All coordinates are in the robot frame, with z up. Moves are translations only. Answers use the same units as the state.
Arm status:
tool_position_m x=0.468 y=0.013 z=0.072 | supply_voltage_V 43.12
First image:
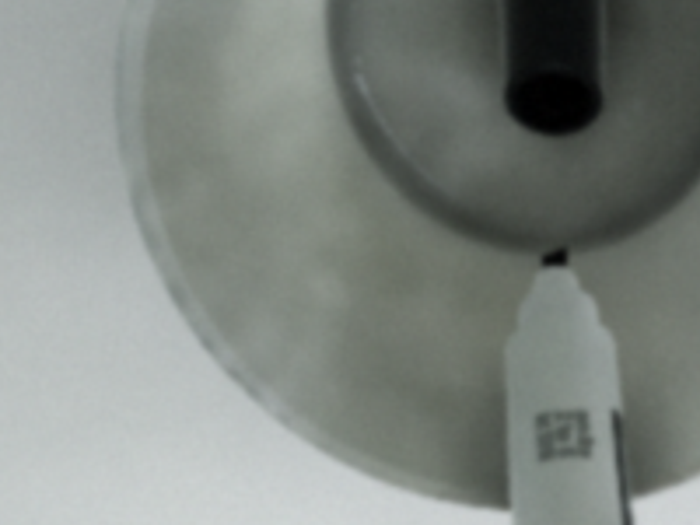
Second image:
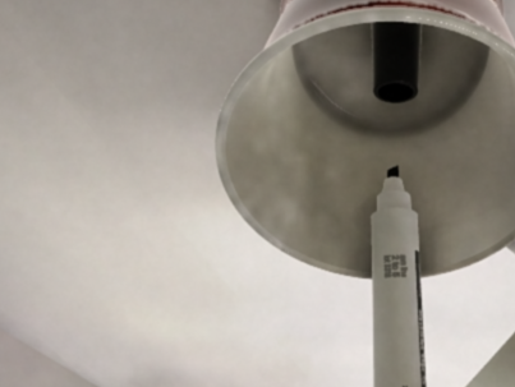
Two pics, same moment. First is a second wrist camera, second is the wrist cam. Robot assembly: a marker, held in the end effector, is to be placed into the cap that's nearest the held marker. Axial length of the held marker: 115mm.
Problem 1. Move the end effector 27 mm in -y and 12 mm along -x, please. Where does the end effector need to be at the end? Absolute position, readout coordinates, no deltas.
x=0.456 y=-0.014 z=0.072
